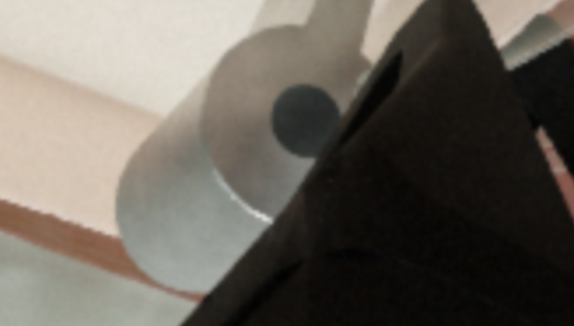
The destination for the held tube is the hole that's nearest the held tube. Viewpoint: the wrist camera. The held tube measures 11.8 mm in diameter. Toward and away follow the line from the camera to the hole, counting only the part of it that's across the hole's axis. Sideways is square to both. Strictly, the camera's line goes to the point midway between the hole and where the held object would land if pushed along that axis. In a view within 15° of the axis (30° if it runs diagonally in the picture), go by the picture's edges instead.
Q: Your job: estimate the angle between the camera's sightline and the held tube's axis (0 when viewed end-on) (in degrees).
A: 31.0
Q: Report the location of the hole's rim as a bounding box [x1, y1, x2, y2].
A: [271, 84, 342, 158]
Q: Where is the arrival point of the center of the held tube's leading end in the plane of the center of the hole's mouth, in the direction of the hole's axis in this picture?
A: (362, 116)
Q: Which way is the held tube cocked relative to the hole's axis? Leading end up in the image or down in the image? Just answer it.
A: up
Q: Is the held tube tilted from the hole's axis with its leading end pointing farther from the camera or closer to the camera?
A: farther
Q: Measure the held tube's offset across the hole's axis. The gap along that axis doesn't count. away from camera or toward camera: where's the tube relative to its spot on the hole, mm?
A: away from camera, 9.4 mm
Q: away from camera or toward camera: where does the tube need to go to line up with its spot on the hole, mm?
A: toward camera, 9.4 mm
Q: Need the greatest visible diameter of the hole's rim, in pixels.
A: 76
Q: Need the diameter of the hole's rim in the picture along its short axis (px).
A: 69
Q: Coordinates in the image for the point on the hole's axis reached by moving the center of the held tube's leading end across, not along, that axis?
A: (327, 104)
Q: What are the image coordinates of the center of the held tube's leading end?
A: (384, 100)
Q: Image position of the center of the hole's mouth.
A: (307, 120)
